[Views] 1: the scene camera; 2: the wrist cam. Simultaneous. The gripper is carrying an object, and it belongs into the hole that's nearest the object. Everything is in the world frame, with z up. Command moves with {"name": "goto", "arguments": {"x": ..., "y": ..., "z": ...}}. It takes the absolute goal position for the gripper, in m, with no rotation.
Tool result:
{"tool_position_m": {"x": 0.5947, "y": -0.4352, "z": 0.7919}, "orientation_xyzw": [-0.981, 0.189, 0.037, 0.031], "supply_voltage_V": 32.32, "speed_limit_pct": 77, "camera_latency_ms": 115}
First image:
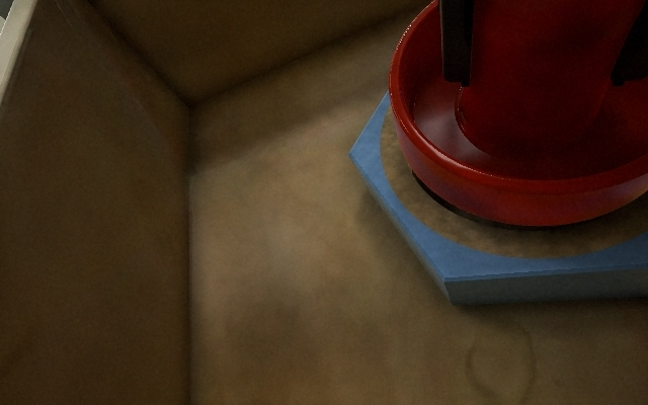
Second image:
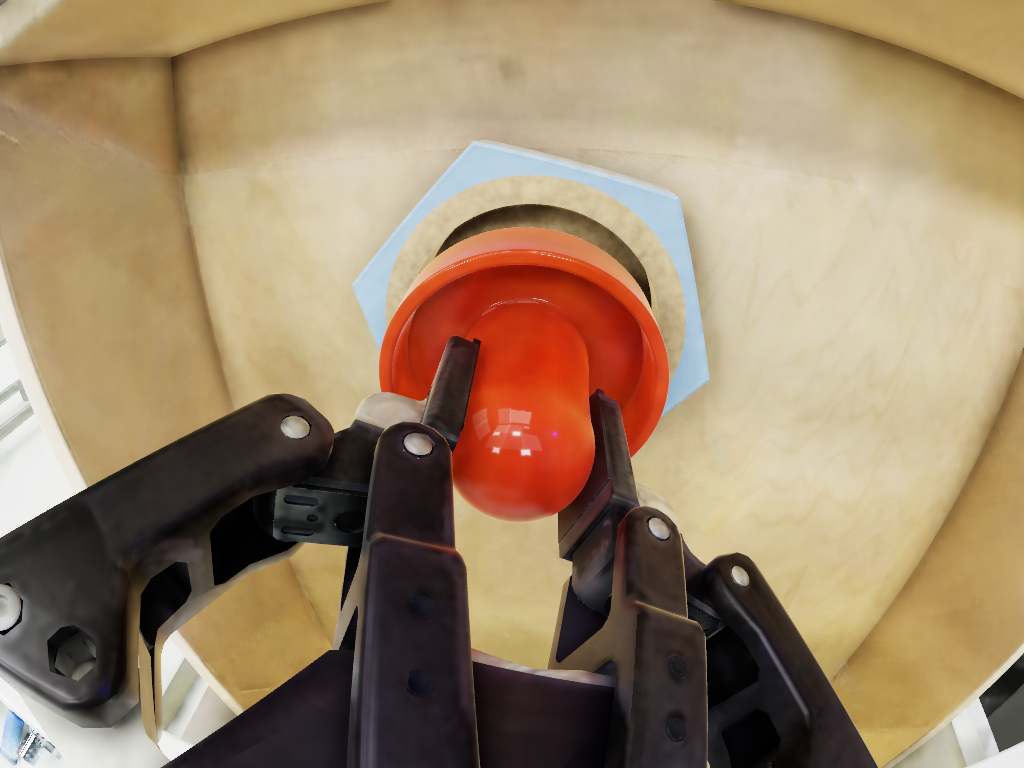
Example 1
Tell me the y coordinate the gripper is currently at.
-0.4352
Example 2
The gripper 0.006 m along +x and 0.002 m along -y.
{"name": "goto", "arguments": {"x": 0.6007, "y": -0.4372, "z": 0.7919}}
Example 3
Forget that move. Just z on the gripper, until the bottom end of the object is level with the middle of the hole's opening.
{"name": "goto", "arguments": {"x": 0.5947, "y": -0.4352, "z": 0.7823}}
